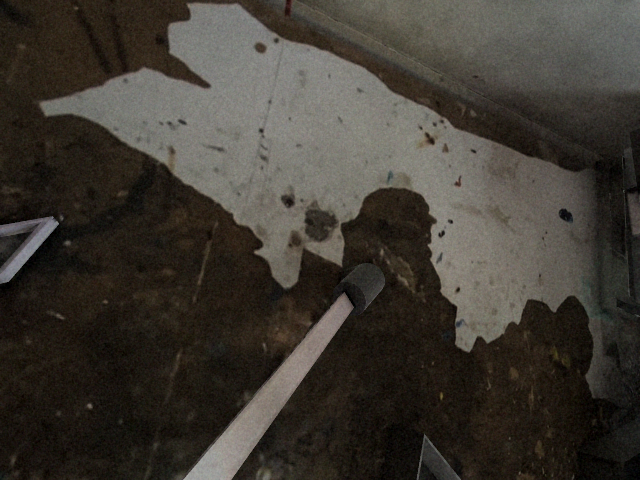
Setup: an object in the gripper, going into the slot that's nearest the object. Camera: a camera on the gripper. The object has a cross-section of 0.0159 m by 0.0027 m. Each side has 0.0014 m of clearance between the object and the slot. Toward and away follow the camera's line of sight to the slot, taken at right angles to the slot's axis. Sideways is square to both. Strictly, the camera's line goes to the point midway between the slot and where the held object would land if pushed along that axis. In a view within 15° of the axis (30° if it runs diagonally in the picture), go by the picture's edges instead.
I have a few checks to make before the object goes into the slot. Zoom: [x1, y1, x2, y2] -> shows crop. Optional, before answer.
[280, 250, 380, 350]
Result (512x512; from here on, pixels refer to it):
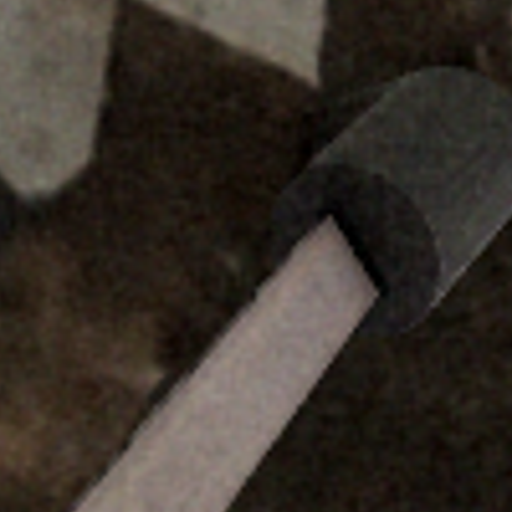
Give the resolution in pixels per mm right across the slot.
5.9
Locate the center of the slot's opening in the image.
(352, 251)
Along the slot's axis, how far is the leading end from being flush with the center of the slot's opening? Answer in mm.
2.2 mm
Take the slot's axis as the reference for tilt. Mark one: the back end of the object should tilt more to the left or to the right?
left
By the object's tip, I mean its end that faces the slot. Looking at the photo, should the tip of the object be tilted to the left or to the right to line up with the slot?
To the right.
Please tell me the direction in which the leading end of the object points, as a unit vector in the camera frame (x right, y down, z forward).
[0.36, -0.22, 0.90]
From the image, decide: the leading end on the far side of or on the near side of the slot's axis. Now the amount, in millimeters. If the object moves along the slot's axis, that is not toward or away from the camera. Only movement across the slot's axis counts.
0.0 mm
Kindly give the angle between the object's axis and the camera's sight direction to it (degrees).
28
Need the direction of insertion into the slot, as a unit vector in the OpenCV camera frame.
[0.48, -0.28, 0.83]
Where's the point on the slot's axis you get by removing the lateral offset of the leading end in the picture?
(347, 256)
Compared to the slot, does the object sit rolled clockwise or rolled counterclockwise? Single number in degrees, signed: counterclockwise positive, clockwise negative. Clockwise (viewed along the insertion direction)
+2
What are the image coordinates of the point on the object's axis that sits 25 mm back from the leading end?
(301, 316)
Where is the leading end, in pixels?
(348, 257)
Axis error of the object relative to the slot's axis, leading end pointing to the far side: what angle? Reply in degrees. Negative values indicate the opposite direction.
+8
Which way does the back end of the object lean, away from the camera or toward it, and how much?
Toward the camera, 8 degrees.
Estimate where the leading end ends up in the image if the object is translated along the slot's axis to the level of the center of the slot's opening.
(353, 252)
